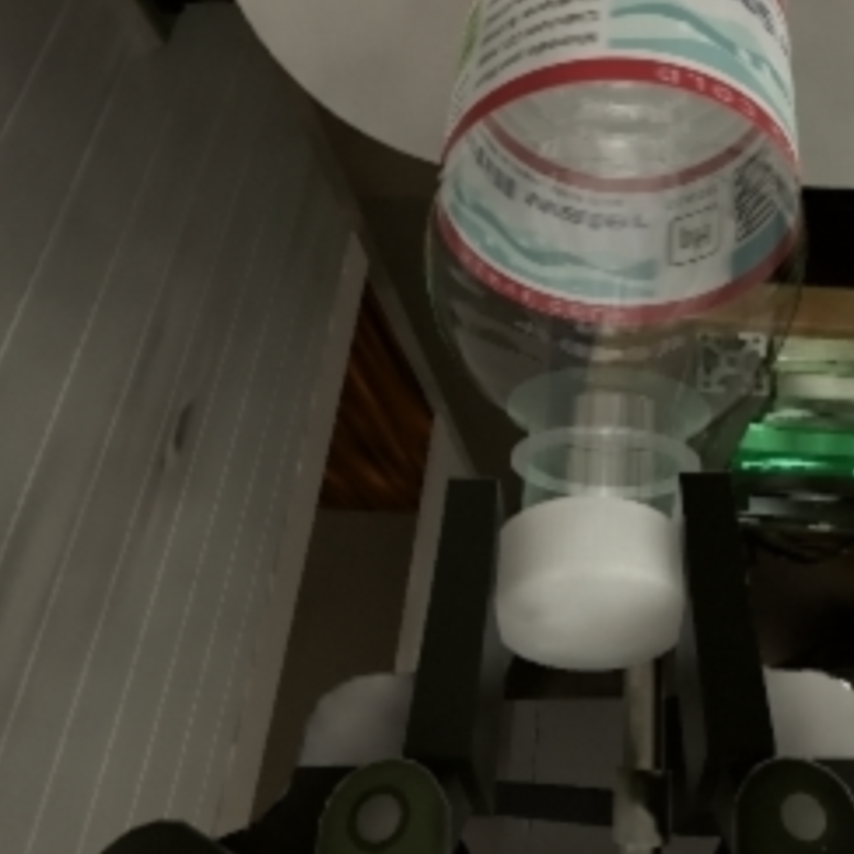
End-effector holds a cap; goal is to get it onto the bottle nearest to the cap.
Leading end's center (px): [590, 556]
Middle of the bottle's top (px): [605, 471]
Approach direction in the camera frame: [0.06, -0.92, 0.39]
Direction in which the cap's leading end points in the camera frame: [0.00, -0.72, 0.70]

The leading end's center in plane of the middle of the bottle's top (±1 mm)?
No
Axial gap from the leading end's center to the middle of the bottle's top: 12.9 mm
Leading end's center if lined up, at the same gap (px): [600, 556]
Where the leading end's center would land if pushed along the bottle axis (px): [595, 470]

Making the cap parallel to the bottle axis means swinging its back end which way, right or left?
Left

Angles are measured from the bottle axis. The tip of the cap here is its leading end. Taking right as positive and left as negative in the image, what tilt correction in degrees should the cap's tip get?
3°

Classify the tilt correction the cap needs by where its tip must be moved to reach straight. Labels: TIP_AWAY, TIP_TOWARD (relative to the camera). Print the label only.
TIP_TOWARD

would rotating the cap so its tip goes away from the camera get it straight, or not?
no
